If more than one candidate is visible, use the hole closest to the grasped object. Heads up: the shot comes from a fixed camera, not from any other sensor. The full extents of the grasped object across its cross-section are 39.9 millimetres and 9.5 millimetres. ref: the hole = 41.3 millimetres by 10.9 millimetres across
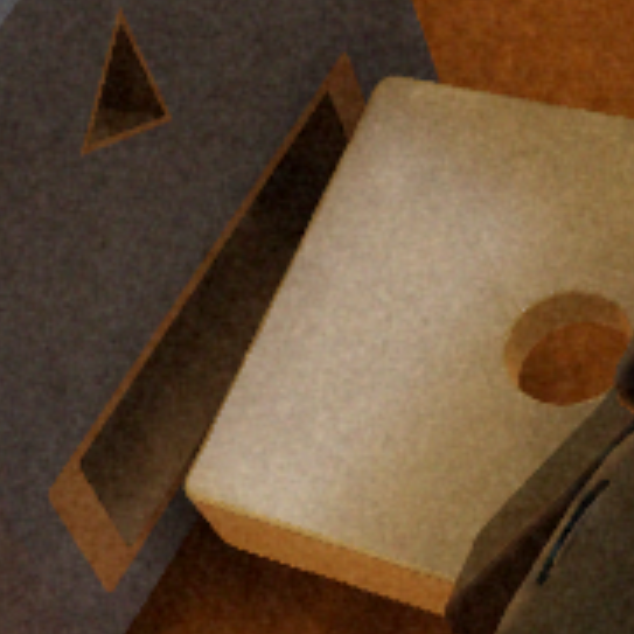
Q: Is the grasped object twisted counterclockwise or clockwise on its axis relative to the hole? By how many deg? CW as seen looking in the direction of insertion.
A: Counterclockwise, 12°
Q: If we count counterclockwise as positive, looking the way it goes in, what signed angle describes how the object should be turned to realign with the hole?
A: -12°
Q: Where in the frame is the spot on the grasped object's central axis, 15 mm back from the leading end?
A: [466, 347]
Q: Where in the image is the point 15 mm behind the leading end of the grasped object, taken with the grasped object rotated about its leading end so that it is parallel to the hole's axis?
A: [462, 333]
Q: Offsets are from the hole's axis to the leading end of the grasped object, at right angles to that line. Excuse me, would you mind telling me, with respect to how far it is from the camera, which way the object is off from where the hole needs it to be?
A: Too far from the camera
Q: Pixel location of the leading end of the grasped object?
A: [299, 304]
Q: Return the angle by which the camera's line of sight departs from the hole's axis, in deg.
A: 56°
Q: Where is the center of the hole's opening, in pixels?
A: [231, 313]
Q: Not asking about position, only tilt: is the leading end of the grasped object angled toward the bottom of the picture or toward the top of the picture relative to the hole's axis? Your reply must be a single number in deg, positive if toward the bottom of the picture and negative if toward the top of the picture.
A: -4
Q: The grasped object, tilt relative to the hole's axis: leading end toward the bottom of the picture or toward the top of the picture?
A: Up
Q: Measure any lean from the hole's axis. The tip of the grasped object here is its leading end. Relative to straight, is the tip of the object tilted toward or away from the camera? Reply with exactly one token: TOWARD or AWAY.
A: TOWARD
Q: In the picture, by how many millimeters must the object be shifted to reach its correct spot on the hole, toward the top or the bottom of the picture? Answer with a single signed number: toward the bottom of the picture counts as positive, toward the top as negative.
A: +1.6 mm
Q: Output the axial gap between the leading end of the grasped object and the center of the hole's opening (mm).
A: 3.6 mm
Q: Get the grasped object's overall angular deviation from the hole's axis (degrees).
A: 6°
